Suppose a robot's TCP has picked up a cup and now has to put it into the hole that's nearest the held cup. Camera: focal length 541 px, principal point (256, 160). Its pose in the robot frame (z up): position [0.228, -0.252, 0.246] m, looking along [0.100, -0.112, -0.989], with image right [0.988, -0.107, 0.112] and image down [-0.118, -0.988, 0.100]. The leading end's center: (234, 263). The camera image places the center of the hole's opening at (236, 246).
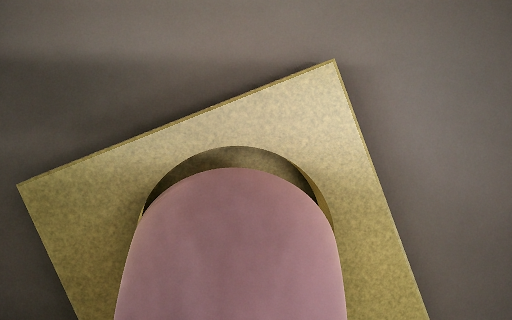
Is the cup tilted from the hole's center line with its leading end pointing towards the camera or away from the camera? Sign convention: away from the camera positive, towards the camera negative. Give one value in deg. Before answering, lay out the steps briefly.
Leading end at (234, 263)
30 mm back along its center line: (232, 307)
If it were straight, that would be at (240, 289)
The difference has a component of 16.5 px away from the camera
At about 2.82 px/mm, that's 16.5 / 2.82 = 5.9 mm
Its rear end leans asin(5.9 / 30) = 11° that way, so its leading end points towards the camera
So: -11
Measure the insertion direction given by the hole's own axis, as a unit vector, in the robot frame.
[0.00, 0.00, -1.00]
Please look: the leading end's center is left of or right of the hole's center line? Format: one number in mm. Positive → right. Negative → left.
-2.8
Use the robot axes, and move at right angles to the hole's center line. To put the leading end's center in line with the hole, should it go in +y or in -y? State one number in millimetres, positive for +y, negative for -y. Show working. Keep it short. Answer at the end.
Move right ≈ 2.8 mm, along [0.99, 0.15, 0.00]
Move away from the camera ≈ -3.5 mm, along [0.15, -0.99, 0.00]
y: 2.8 × 0.15 + -3.5 × -0.99 = 3.9 mm
So: 3.9
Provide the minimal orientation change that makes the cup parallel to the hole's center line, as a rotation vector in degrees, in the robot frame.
[-12, 7, 0]
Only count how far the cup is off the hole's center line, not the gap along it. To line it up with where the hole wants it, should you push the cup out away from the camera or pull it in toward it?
Pull in
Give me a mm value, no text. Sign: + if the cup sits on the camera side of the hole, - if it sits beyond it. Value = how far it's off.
-3.5
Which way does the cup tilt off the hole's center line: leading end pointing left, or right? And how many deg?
Right, 9°
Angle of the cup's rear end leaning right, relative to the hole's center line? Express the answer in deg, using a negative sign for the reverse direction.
-9
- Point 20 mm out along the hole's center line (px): (240, 259)
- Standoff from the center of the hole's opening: 11.2 mm
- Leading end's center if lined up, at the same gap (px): (238, 253)
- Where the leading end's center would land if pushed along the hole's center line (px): (232, 255)
